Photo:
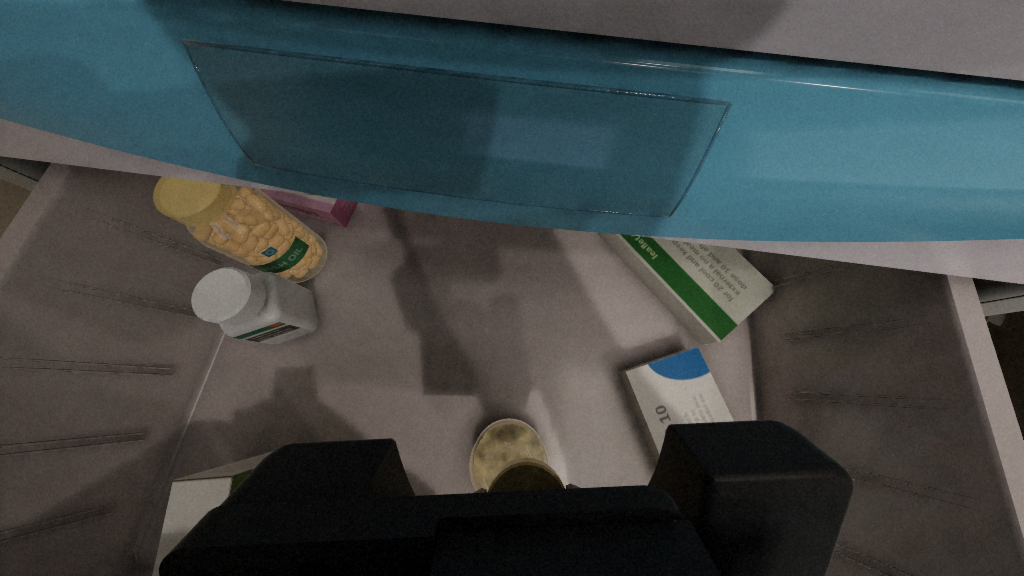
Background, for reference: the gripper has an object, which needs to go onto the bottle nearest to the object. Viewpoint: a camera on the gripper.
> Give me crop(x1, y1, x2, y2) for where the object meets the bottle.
crop(450, 390, 630, 570)
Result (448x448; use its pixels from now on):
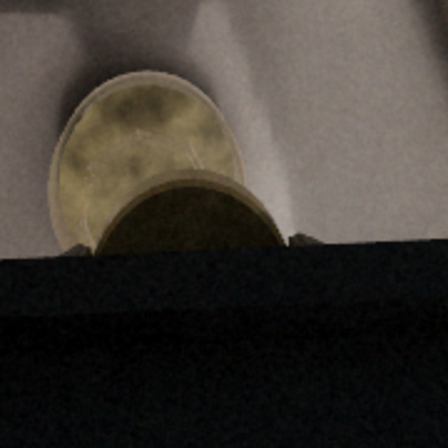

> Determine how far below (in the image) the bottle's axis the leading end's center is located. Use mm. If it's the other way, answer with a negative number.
5.2

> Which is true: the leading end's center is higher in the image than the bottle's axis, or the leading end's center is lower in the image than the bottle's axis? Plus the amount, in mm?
Lower, 5.2 mm
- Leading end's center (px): (190, 280)
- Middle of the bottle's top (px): (148, 215)
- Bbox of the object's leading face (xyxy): [90, 168, 291, 402]
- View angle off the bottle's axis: 14°
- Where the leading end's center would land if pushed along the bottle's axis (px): (185, 243)
